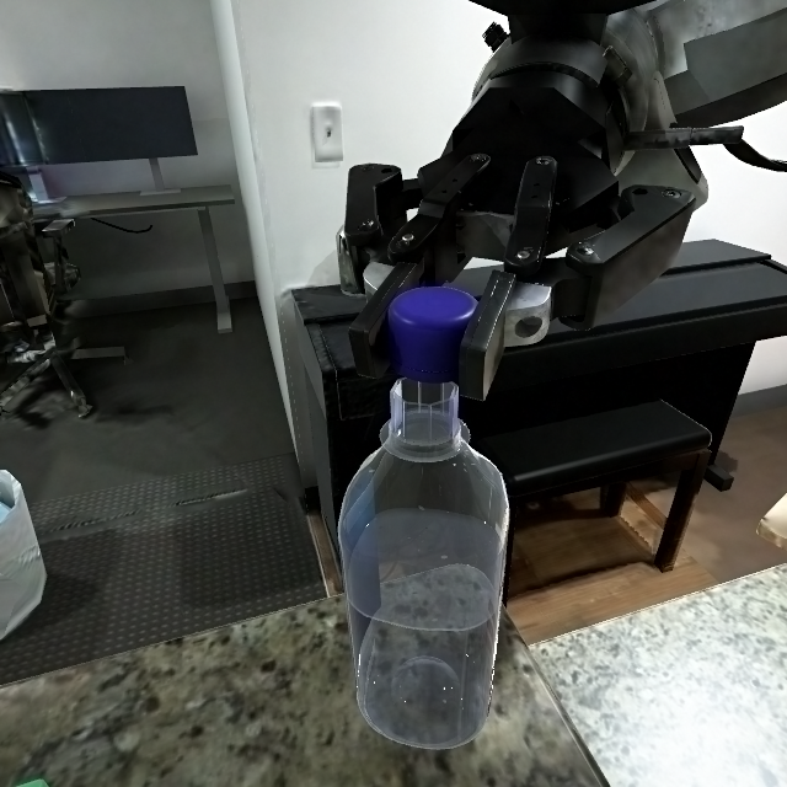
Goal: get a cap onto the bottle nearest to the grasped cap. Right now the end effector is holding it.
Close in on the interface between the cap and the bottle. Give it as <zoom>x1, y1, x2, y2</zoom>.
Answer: <zoom>360, 250, 550, 440</zoom>
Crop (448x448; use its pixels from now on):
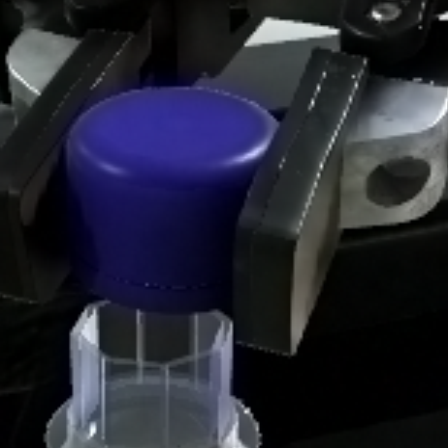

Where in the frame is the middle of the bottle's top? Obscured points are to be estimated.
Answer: (152, 326)

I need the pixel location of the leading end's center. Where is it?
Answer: (173, 257)

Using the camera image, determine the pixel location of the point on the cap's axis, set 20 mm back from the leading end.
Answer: (177, 126)

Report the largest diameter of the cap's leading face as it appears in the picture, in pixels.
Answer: 210 px

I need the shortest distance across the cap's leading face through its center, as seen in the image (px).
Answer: 109 px

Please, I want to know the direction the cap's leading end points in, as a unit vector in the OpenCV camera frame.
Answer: [0.02, 0.82, 0.58]

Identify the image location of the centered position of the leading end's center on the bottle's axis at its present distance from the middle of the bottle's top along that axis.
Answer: (152, 249)

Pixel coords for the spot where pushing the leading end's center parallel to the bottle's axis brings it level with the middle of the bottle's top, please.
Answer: (172, 335)

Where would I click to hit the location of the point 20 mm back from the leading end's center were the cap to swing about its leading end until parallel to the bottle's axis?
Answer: (174, 121)

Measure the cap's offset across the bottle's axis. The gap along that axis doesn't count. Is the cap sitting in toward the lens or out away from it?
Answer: in

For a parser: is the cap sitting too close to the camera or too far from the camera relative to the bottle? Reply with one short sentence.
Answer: It is too close to the camera.

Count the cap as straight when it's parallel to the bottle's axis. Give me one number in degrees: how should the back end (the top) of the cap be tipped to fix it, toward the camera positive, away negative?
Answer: -5.4°

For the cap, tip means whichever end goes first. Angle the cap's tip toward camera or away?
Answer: toward

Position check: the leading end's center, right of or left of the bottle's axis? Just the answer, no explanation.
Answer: Right

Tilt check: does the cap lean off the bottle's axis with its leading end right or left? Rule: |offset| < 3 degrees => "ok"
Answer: ok
